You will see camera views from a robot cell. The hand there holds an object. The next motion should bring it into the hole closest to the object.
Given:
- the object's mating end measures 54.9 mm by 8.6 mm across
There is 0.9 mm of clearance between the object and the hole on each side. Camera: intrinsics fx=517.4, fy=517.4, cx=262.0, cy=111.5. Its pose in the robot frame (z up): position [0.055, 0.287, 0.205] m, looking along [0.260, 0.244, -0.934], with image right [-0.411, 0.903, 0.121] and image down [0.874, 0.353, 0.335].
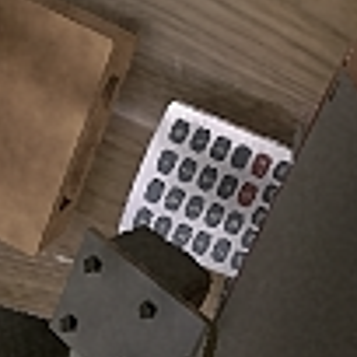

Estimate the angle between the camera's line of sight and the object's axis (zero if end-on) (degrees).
87°
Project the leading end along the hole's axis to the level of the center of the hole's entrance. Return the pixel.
(91, 138)
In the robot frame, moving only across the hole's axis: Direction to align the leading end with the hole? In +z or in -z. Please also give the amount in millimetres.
Can't tell exactly from this view: somewhere between 7.0 mm -z and 3.0 mm +z. I'd look again from closer, or from another side.
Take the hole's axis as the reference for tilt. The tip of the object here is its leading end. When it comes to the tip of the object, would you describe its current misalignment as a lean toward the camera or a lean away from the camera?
Toward
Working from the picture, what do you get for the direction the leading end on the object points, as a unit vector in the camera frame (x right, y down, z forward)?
[-0.91, -0.39, -0.11]
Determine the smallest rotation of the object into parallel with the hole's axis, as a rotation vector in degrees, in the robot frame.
[11, 0, 0]
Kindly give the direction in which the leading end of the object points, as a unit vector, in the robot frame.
[0.00, -0.99, -0.13]
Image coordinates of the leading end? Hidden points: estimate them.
(141, 164)
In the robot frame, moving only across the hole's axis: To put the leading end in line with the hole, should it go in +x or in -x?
+x
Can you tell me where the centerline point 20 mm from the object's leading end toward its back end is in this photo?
(193, 185)
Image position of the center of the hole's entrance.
(88, 144)
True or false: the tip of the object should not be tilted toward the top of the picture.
False
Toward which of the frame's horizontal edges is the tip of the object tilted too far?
Toward the bottom edge
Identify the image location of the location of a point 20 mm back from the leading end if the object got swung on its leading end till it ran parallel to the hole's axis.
(190, 190)
